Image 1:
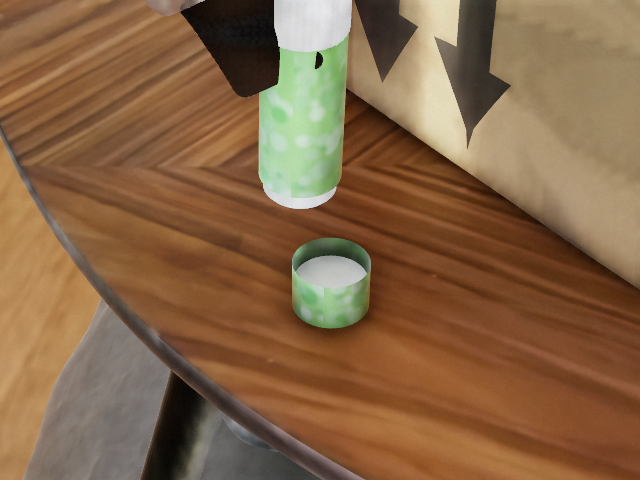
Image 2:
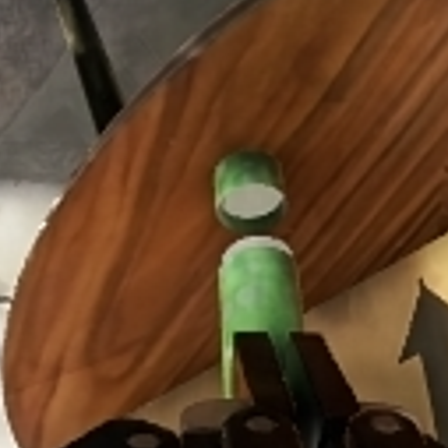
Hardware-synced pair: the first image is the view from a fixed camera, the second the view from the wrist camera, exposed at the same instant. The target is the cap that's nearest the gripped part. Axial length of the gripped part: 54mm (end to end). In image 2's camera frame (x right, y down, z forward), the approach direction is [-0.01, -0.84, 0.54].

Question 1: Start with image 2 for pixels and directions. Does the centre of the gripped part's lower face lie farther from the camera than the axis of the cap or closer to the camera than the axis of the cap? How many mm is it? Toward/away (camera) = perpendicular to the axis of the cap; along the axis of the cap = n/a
7.5 mm closer
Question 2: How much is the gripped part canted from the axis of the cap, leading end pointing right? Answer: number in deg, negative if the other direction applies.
0.7
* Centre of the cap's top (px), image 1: [331, 277]
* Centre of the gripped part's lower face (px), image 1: [299, 188]
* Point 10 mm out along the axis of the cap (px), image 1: [332, 244]
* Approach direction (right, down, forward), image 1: [-0.01, 0.77, 0.64]
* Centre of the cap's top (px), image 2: [250, 196]
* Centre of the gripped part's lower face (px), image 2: [257, 255]
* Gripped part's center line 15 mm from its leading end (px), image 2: [262, 308]
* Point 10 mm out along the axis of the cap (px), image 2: [254, 224]
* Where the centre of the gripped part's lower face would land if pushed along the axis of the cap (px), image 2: [247, 176]
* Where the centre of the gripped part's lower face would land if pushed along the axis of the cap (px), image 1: [299, 278]
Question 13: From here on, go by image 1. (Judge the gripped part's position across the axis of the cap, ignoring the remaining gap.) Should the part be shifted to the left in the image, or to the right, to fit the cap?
It should be shifted to the right.
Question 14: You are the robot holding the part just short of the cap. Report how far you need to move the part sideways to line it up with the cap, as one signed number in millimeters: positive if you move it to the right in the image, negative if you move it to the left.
+7.5 mm
